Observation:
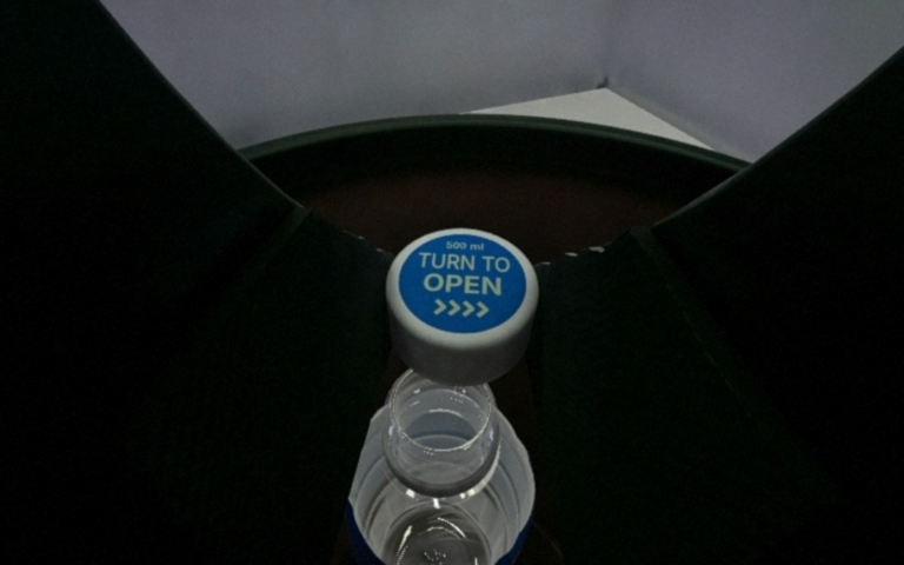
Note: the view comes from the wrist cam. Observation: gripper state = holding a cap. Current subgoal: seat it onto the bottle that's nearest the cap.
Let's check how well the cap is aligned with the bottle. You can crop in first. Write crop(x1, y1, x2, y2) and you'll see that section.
crop(330, 170, 680, 520)
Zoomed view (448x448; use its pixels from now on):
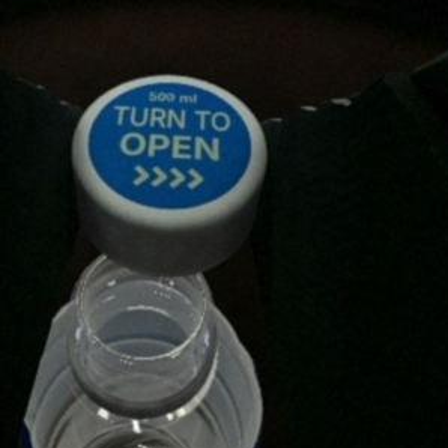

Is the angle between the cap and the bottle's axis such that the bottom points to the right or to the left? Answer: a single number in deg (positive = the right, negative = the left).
1

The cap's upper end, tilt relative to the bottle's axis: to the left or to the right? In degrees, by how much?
1° left

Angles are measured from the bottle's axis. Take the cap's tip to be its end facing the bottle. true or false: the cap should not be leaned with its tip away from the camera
true

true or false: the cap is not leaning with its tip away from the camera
false

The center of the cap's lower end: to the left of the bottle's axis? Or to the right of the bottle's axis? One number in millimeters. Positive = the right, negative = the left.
3

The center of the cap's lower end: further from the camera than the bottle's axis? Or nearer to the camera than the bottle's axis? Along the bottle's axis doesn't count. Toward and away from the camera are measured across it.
further

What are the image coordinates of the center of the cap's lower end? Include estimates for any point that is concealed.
[166, 194]

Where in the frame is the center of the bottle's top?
[143, 296]

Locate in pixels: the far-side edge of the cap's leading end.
[169, 126]

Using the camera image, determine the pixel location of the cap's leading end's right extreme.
[256, 198]

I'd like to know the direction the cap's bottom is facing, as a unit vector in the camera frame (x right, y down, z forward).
[-0.02, 0.63, 0.78]

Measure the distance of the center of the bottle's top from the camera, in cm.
10.3 cm

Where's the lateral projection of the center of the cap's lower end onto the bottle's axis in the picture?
[145, 243]

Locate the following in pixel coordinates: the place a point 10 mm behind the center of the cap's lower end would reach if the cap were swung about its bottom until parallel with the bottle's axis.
[169, 155]

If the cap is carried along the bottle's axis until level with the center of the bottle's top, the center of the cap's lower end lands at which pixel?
[162, 250]
